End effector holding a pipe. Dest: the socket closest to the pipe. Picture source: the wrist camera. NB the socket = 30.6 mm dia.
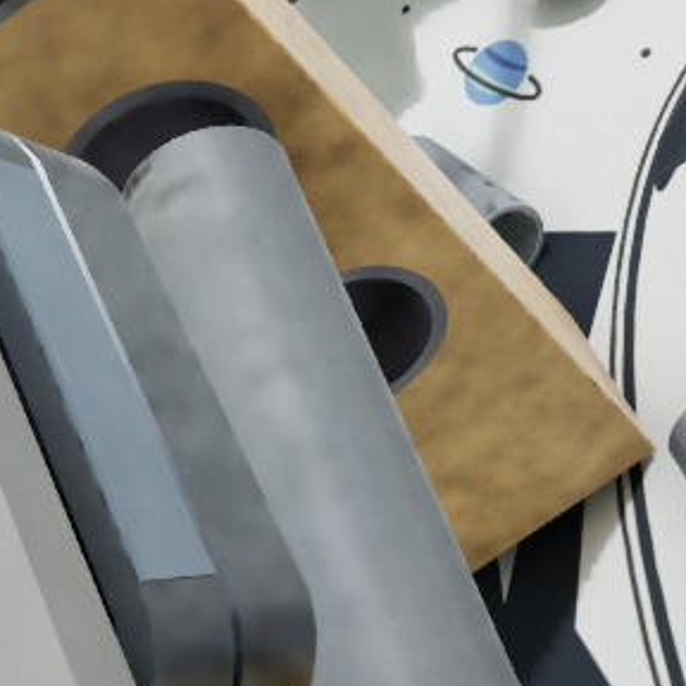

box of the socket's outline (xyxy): [72, 95, 261, 249]
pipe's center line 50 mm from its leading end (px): [315, 479]

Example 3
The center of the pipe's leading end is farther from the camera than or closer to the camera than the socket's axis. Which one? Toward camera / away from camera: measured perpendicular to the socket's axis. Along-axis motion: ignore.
closer
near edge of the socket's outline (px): [139, 104]
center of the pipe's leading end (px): [204, 186]

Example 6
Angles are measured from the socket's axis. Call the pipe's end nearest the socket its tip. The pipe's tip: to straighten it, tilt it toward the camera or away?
Away, by 9°.

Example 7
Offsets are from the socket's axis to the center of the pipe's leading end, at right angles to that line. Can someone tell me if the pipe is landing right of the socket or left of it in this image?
It's landing right of it.

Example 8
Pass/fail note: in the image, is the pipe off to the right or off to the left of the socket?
Off to the right
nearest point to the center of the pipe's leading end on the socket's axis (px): [180, 209]
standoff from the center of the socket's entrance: 8.2 mm
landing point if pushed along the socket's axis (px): [191, 152]
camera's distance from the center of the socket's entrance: 23.6 cm
